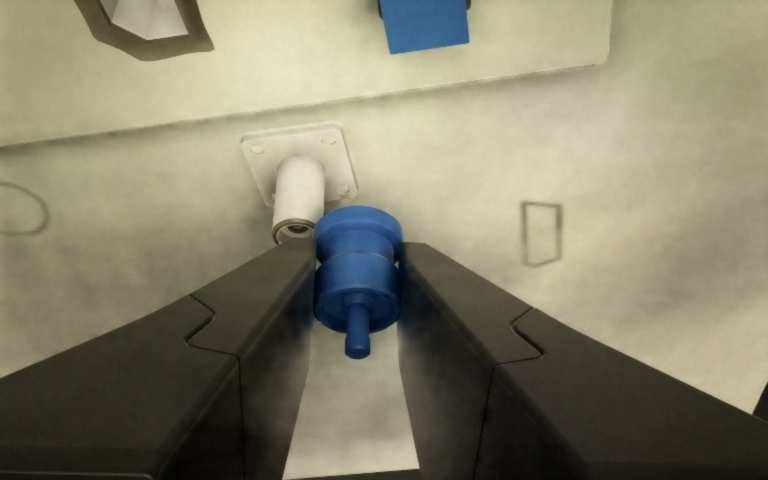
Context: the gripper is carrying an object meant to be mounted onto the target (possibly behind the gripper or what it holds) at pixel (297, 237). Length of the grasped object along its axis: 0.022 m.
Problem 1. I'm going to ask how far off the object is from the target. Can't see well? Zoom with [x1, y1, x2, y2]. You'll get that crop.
[220, 100, 510, 390]
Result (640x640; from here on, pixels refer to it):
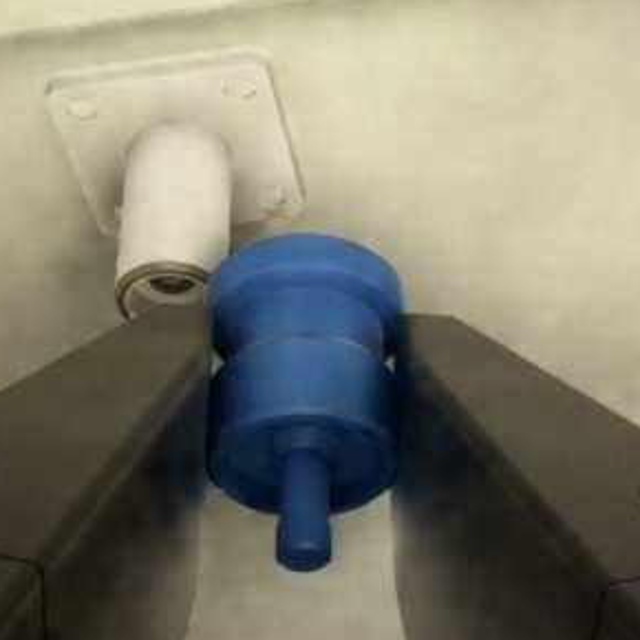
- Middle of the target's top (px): (170, 303)
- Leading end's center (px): (304, 294)
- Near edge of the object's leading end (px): (309, 228)
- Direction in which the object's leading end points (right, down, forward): [-0.02, -0.78, 0.63]
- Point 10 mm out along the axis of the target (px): (163, 413)
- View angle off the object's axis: 51°
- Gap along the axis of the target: 1.4 mm
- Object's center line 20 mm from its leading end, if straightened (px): (304, 531)
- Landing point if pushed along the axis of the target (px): (304, 279)

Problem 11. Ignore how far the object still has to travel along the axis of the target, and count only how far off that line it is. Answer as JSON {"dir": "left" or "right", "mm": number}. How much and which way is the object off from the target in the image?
{"dir": "right", "mm": 9.8}

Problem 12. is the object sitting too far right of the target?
yes

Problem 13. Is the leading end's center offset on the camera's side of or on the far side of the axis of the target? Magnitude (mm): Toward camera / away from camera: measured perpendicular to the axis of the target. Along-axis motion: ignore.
Camera's side, 3.3 mm

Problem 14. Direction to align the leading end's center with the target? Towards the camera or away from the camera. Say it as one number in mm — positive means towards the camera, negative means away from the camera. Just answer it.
-3.3
